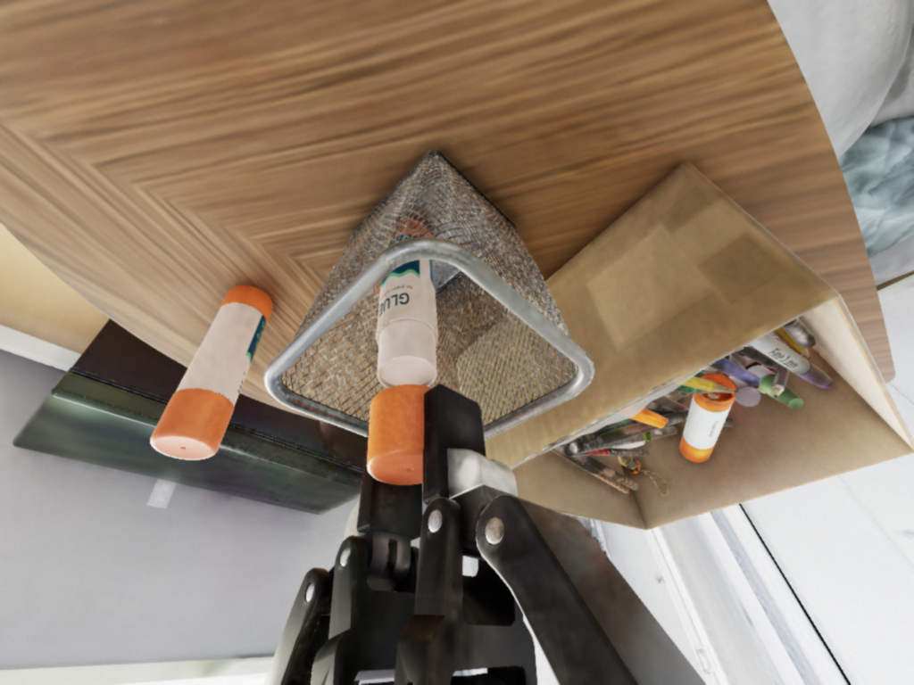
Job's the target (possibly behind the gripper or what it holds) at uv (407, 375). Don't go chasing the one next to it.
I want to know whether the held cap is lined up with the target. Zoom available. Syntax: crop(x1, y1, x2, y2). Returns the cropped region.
crop(330, 330, 500, 500)
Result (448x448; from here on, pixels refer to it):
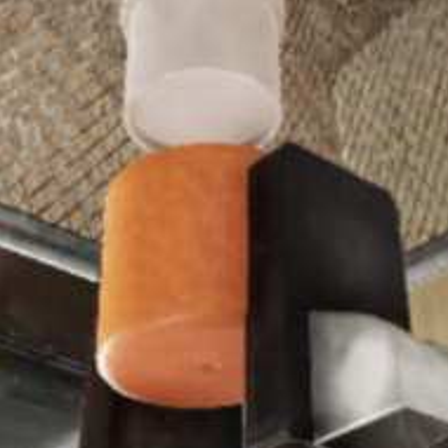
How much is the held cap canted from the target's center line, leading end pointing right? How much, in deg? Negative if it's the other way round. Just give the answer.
-1
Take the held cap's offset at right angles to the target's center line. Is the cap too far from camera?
No
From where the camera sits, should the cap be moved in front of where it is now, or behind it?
behind
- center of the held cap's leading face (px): (207, 199)
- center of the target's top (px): (203, 119)
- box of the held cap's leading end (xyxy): [106, 141, 306, 248]
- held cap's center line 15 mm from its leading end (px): (208, 297)
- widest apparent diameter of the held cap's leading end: 201 px
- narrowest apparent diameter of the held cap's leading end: 107 px
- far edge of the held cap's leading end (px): (207, 249)
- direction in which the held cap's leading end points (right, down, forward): [-0.09, -0.74, 0.66]
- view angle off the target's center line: 53°
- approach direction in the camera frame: [-0.08, -0.74, 0.67]
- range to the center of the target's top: 14.9 cm
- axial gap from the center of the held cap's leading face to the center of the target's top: 16 mm
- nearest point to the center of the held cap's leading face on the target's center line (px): (201, 207)
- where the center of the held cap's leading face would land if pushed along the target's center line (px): (208, 110)
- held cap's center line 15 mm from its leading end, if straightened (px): (206, 297)
